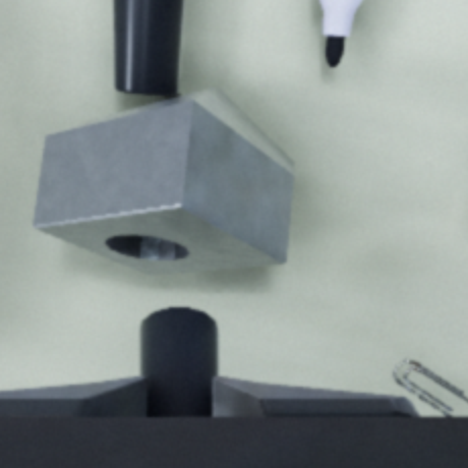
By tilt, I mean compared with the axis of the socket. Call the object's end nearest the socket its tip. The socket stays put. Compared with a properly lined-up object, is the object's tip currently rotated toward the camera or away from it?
The tip is rotated 23.8° away from the camera.

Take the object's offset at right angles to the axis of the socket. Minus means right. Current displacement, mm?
-9.2 mm

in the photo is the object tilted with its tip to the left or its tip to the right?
left

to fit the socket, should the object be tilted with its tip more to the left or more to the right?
right

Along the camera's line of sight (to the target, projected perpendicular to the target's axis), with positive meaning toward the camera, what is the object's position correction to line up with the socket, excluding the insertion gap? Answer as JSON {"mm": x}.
{"mm": 4.1}

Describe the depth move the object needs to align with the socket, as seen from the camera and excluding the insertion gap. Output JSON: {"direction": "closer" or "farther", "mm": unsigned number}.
{"direction": "closer", "mm": 4.1}
